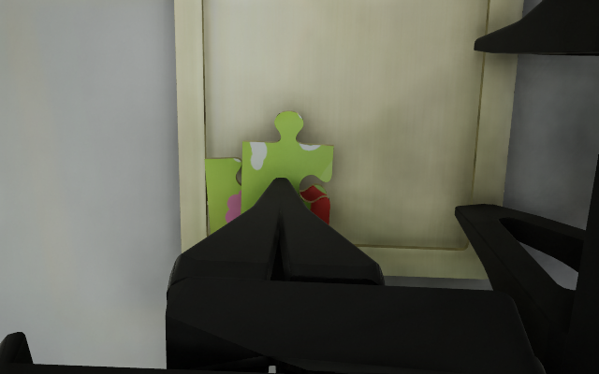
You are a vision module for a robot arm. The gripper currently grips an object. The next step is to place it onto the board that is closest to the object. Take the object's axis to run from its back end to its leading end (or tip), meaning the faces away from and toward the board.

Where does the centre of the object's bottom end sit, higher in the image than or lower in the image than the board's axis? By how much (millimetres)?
23.1 mm lower

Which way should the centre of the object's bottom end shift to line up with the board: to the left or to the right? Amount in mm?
17.7 mm right
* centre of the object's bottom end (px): (286, 185)
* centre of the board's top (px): (341, 114)
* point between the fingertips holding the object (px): (280, 193)
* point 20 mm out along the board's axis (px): (343, 124)
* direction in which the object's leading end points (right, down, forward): [0.01, -0.26, 0.97]
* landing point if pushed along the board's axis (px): (287, 183)
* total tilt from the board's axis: 1.3 degrees
